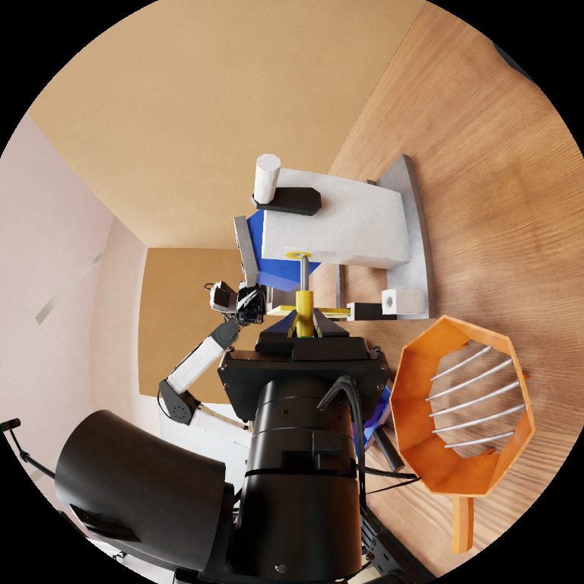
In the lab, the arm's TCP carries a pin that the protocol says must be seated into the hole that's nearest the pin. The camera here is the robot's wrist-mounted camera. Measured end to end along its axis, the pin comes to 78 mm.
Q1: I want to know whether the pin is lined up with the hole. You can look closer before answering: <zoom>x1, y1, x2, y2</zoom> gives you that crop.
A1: <zoom>260, 210, 360, 310</zoom>
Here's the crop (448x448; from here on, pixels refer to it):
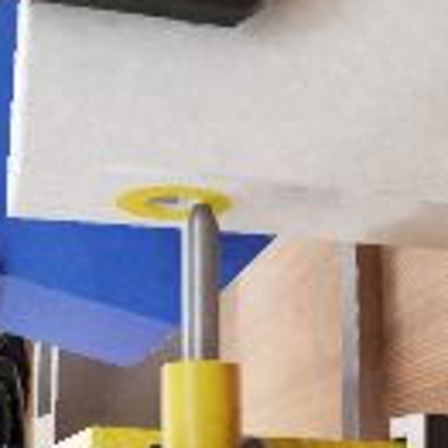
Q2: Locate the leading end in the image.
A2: (201, 205)
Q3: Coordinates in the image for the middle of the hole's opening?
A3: (173, 203)
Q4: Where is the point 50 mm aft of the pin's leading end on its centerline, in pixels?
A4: (202, 430)
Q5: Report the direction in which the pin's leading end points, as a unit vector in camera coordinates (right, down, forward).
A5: [0.01, -0.99, 0.15]
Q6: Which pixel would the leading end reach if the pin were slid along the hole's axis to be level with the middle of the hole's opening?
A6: (201, 201)
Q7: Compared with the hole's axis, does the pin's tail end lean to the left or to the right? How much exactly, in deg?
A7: right, 1 degree
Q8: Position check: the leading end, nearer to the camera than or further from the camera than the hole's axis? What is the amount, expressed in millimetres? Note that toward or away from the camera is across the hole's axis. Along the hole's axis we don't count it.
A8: Unclear from this view: probably between 11.0 mm nearer and 0.0 mm. A closer look or another angle would help.
